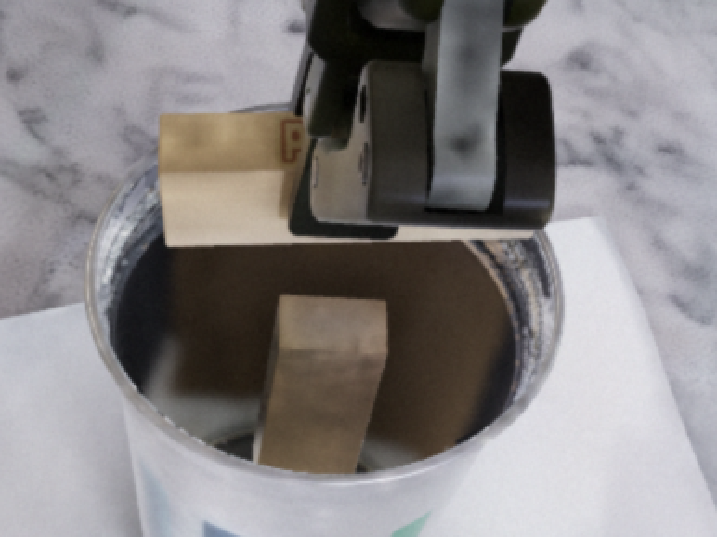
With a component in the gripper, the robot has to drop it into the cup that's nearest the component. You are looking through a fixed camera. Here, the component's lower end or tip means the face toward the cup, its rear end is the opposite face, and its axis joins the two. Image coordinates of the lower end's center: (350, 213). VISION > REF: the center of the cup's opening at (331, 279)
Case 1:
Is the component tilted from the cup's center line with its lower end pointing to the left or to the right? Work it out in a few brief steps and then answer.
Lower end at (350, 213)
10 mm back along its center line: (351, 185)
If it were straight, that would be at (356, 184)
The difference has a component of 5.0 px to the left
At about 4.98 px/mm, that's 5.0 / 4.98 = 1.0 mm
Its rear end leans asin(1.0 / 10) = 6° that way, so its lower end points to the right
Answer: Right
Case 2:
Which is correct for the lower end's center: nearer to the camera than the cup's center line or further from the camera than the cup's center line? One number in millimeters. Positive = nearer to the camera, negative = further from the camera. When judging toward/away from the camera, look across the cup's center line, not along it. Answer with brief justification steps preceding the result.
Lower end at (350, 213), cup at (331, 279)
Gap along the axis ≈ 10.9 mm
Pushed straight in, it lands at (343, 244)
Its miss has a component of 37.0 px further from the camera
Scale that way ≈ 3.89 px/mm
Offset = 37.0 / 3.89 = 9.5 mm
Answer: -9.5
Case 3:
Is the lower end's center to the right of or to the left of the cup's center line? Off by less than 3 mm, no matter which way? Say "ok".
ok
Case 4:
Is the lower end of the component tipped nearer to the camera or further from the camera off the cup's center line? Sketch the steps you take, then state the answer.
If it were straight, the component would be seen about 37° from end-on
It's seen about 35° from end-on
Its rear end leans 37 - 35 = 2° nearer to the camera, so its lower end points further from the camera
Answer: Further
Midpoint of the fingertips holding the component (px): (339, 183)
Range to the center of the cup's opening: 37.5 cm
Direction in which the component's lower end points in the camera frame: [-0.09, 0.58, 0.81]
